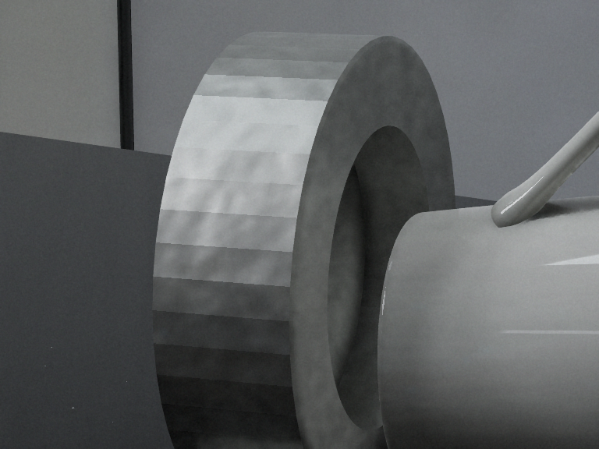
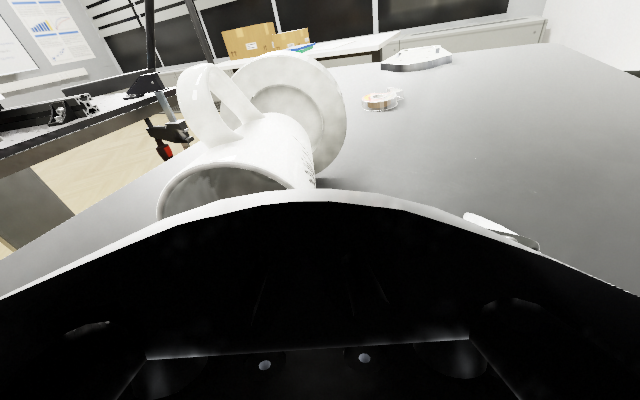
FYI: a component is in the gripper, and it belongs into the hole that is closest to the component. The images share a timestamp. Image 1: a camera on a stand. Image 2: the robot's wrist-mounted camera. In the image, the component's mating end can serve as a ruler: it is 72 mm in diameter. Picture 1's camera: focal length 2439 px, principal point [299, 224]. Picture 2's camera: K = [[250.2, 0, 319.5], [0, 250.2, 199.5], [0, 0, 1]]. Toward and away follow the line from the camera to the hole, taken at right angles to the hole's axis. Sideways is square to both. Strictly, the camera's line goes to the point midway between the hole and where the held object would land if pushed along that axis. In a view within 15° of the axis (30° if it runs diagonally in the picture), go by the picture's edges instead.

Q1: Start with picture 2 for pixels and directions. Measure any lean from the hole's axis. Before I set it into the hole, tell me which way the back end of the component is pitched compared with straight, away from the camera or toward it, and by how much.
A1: Toward the camera by 4°
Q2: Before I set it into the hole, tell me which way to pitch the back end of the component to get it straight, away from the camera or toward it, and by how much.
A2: Away from the camera by 4°
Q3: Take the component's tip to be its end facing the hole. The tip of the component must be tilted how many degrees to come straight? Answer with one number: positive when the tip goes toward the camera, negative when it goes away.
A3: +4°
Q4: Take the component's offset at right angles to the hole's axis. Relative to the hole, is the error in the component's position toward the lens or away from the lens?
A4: Away from the lens
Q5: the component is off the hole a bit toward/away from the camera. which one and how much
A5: away, 18.5 mm
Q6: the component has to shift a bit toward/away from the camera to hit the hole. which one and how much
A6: toward, 18.5 mm
